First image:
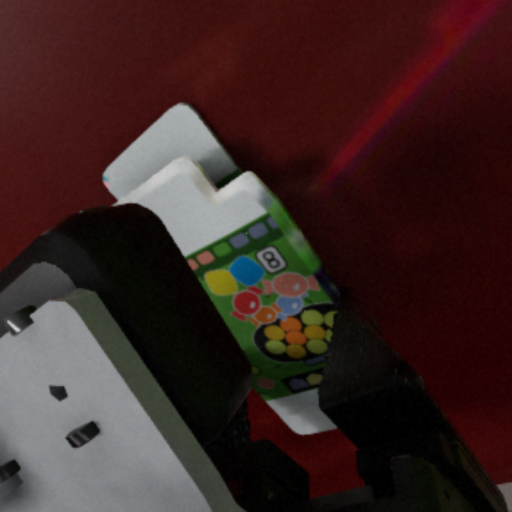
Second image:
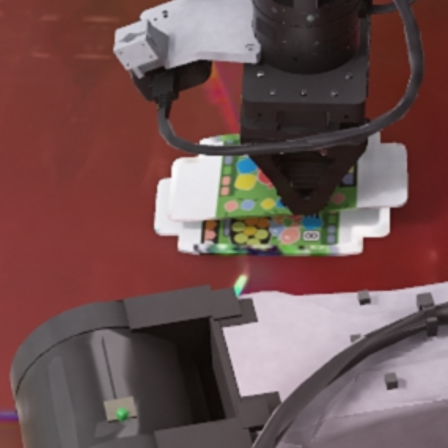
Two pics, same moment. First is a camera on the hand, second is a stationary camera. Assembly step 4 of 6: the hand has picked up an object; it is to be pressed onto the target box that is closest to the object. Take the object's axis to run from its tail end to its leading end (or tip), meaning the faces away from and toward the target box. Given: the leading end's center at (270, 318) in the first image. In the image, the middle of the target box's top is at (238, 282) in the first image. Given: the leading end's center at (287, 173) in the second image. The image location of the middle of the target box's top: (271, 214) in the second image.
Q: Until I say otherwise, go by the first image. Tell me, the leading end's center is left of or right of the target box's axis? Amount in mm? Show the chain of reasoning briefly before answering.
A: Leading end at (270, 318), target box at (238, 282)
Gap along the axis ≈ 20.8 mm
Pushed straight on, it lands at (274, 285)
Its miss has a component of 35.1 px right
Scale that way ≈ 2.38 px/mm
Offset = 35.1 / 2.38 = 14.7 mm
Answer: 14.7 mm right
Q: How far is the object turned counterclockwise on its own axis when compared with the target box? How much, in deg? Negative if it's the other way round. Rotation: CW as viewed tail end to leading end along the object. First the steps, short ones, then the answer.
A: Across its leading end, its midline runs from (152, 172) to (353, 421)
Matched to the target box, that would run from (153, 171) to (352, 421)
So it's rolled about 1° counterclockwise
Answer: 1
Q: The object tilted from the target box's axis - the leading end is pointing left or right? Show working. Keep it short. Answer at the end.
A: Leading end at (270, 318)
10 mm back along its center line: (264, 335)
If it were straight, that would be at (268, 336)
The difference has a component of 3.7 px left
At about 2.7 px/mm, that's 3.7 / 2.7 = 1.4 mm
Its tail end leans asin(1.4 / 10) = 8° that way, so its leading end points right
Answer: right
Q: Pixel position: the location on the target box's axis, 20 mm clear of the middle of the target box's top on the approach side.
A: (232, 313)
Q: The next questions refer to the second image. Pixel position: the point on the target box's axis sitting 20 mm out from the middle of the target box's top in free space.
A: (270, 189)
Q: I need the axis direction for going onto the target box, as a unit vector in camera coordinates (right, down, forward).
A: [0.10, 0.74, 0.67]
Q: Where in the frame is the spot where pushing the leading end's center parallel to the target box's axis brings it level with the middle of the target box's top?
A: (288, 199)
